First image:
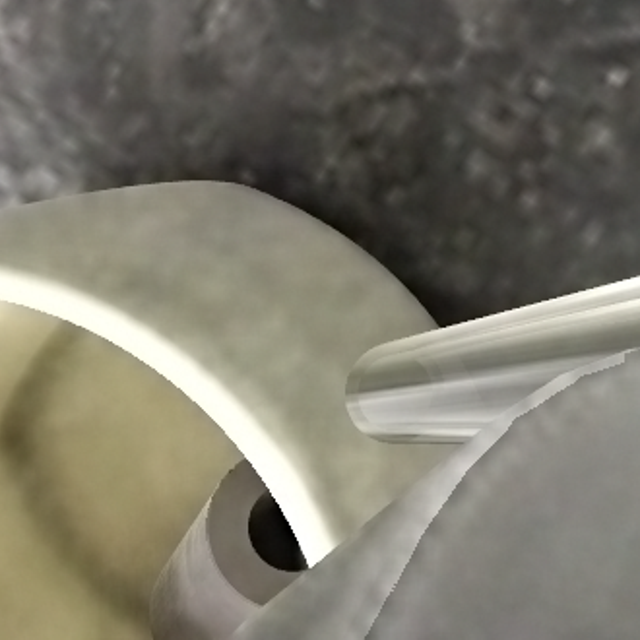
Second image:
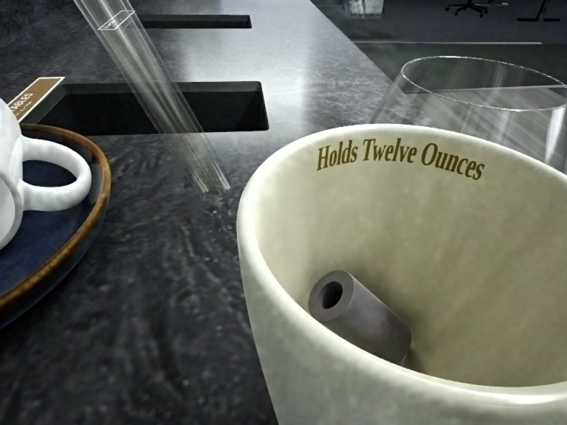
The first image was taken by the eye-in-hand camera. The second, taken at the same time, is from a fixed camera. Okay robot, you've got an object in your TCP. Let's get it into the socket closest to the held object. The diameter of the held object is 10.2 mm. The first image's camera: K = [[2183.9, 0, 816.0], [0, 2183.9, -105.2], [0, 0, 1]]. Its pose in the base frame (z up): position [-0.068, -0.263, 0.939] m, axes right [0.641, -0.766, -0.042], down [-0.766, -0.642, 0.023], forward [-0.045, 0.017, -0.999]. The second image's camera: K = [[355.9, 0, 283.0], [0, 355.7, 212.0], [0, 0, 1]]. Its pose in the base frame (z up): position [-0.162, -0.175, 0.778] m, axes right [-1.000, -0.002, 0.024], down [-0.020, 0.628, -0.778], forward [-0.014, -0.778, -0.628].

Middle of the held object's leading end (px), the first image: (394, 392)
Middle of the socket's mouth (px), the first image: (293, 526)
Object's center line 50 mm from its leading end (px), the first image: (490, 380)
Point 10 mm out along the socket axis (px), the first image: (312, 502)
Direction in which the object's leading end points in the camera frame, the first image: [-0.33, 0.23, 0.92]
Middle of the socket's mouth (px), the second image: (330, 294)
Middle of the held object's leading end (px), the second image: (217, 190)
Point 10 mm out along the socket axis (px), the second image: (313, 281)
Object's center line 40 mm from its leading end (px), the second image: (133, 52)
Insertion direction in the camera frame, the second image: [0.66, 0.58, 0.47]
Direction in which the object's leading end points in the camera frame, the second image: [0.41, 0.78, 0.47]
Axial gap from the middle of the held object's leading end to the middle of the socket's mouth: 6.0 cm
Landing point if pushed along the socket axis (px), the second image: (339, 290)
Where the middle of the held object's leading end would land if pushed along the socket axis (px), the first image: (270, 552)
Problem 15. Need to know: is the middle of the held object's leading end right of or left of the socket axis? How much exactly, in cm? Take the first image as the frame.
Left, 0.2 cm
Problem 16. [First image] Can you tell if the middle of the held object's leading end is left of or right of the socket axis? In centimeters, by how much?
Left, 0.2 cm
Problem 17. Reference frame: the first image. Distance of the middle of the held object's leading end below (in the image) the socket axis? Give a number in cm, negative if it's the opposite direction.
0.4
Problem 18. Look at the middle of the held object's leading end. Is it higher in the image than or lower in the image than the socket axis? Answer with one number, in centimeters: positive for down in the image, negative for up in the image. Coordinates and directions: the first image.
0.4
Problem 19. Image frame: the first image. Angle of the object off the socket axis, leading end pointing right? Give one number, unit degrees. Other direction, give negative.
3
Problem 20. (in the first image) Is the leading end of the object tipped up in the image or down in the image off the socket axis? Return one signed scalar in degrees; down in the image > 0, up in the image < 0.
-18
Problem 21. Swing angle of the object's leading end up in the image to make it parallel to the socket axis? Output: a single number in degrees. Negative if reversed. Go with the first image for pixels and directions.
-18
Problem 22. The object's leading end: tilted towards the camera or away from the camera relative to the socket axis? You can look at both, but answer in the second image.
Away
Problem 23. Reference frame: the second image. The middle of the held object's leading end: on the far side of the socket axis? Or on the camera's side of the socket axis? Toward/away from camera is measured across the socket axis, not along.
Camera's side
